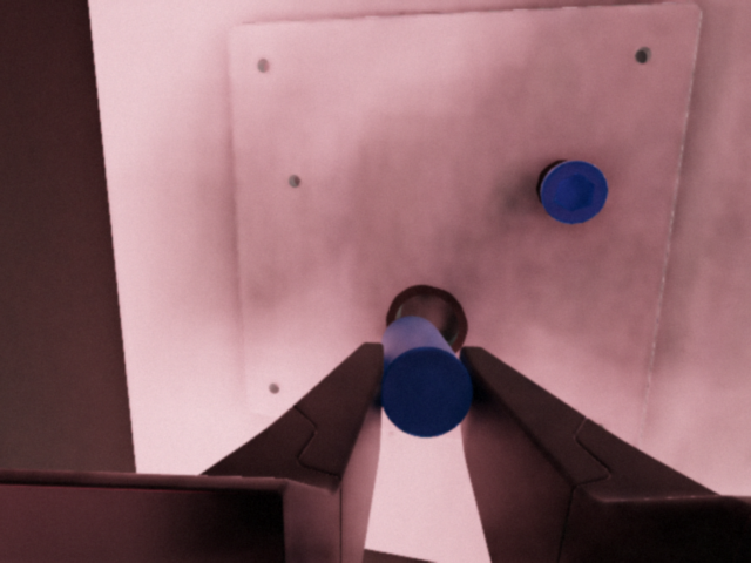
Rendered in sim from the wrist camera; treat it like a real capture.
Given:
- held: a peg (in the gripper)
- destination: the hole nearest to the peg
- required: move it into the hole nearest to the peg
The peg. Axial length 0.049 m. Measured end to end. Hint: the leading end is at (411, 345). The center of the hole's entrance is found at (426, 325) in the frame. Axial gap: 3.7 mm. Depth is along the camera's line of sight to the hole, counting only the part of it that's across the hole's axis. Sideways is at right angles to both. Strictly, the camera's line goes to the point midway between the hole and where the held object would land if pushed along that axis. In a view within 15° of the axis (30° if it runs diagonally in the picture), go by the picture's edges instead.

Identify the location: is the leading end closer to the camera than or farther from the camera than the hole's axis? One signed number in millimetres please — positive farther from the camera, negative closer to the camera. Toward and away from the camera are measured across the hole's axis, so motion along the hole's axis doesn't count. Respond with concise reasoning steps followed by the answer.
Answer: Leading end at (411, 345), hole at (426, 325)
Gap along the axis ≈ 3.7 mm
Pushed straight in, it lands at (413, 340)
Its miss has a component of 19.1 px farther from the camera
Scale that way ≈ 3.48 px/mm
Offset = 19.1 / 3.48 = 5.5 mm
Answer: 5.5

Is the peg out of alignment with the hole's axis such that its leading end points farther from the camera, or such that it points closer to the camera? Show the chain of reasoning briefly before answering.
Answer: Leading end at (411, 345)
30 mm back along its center line: (418, 368)
If it were straight, that would be at (385, 392)
The difference has a component of 33.9 px closer to the camera
At about 4.32 px/mm, that's 33.9 / 4.32 = 7.8 mm
Its rear end leans asin(7.8 / 30) = 15° that way, so its leading end points farther from the camera
Answer: farther

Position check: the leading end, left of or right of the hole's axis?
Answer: left

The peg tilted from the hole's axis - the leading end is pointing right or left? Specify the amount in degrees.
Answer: 7 deg left
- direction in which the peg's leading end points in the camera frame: [0.02, -0.05, 1.00]
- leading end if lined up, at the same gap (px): (424, 329)
